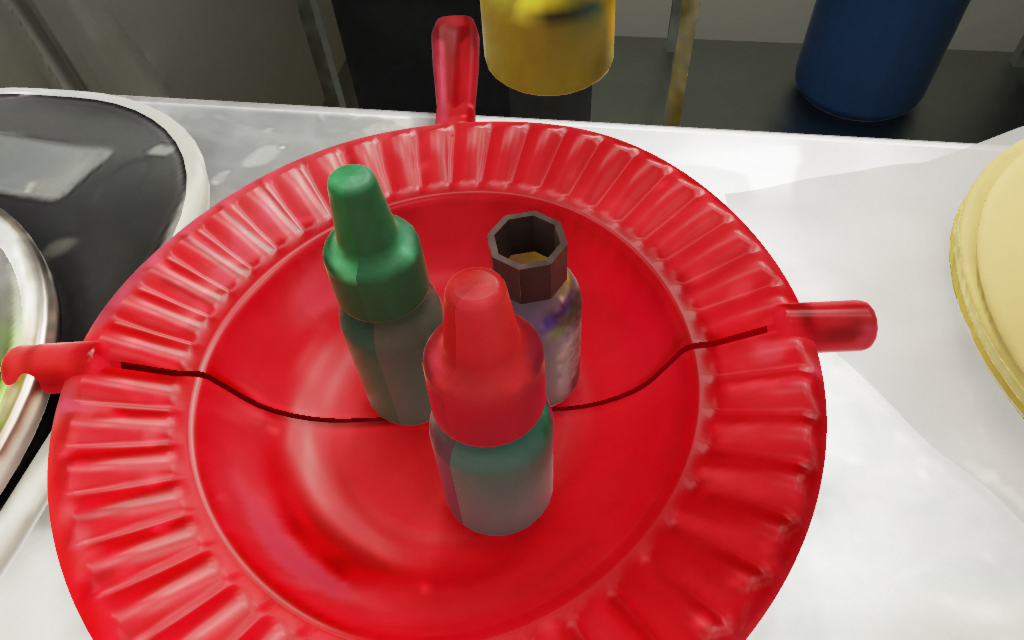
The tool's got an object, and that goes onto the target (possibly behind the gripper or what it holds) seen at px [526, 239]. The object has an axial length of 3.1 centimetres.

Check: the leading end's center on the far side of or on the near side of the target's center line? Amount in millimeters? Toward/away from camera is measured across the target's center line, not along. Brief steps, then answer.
Leading end at [548, 59], target at [526, 239]
Gap along the axis ≈ 39.1 mm
Pushed straight on, it lands at [550, 229]
Its miss has a component of 8.9 px to the far side
Scale that way ≈ 3.53 px/mm
Offset = 8.9 / 3.53 = 2.5 mm
Answer: 2.5 mm to the far side

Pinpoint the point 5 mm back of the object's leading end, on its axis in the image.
[548, 30]

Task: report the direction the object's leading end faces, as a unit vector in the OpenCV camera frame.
[0.05, 0.60, 0.80]
